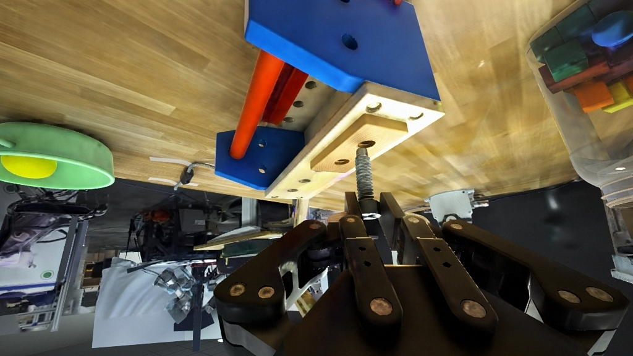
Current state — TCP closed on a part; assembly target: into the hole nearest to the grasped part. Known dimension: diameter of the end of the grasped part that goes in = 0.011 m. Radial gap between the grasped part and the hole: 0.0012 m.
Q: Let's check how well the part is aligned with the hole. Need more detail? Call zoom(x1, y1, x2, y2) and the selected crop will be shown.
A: zoom(310, 110, 410, 210)
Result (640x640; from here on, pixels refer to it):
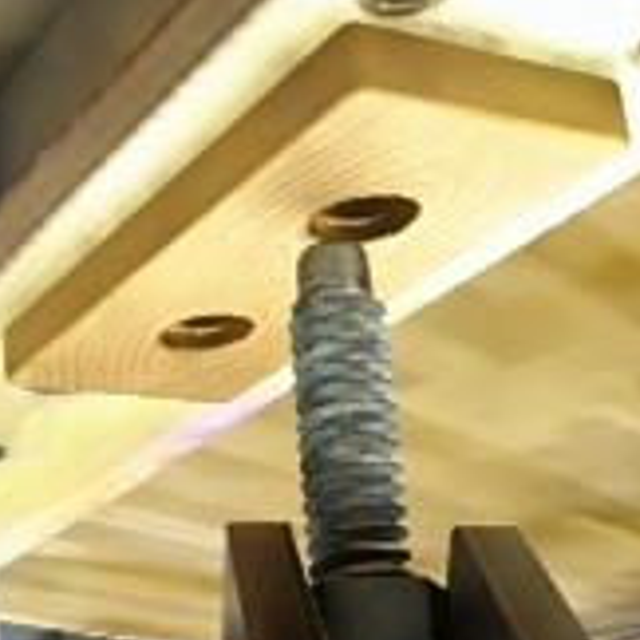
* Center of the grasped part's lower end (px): (331, 253)
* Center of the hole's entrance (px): (364, 221)
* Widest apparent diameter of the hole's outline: 114 px
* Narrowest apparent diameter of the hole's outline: 47 px
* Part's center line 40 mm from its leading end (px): (361, 582)
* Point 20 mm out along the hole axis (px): (390, 374)
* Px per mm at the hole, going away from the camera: 3.4
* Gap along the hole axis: 5.9 mm
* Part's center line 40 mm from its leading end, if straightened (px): (383, 585)
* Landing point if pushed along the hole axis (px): (324, 208)
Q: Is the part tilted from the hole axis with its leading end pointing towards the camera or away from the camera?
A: Away
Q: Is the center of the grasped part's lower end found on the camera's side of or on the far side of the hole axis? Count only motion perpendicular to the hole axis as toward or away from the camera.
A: Camera's side
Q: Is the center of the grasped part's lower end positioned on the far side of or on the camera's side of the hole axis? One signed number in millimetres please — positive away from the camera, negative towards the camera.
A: -5.7
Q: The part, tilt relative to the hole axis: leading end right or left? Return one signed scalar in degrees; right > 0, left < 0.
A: +3.3
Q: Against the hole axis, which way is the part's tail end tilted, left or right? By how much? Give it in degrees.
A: Left, 3.3 degrees
